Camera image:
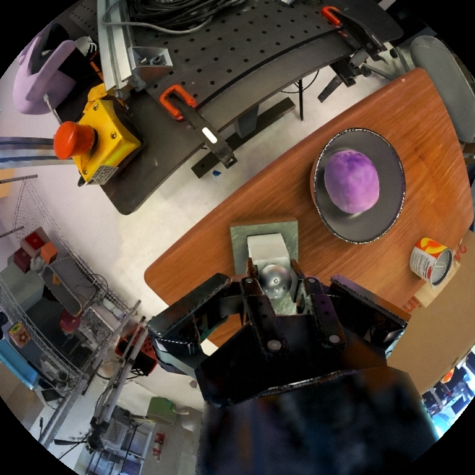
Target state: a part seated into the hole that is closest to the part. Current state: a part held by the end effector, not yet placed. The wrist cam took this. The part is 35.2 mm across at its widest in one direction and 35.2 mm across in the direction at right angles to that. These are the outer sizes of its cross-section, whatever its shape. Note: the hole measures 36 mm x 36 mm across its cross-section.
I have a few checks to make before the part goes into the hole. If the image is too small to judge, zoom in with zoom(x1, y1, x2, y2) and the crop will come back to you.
zoom(220, 210, 330, 320)
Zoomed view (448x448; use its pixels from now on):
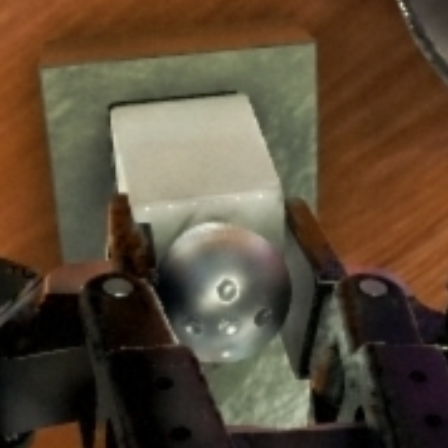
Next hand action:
It's lined up and straight, so guide it straight in.
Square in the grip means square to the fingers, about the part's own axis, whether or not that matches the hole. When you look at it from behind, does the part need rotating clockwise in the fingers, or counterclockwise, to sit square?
clockwise
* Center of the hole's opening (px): (181,162)
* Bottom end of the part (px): (183,164)
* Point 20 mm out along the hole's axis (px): (190,194)
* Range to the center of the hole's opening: 20.8 cm
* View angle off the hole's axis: 22.4°
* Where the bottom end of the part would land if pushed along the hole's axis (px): (183,163)
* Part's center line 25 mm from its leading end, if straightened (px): (195,205)
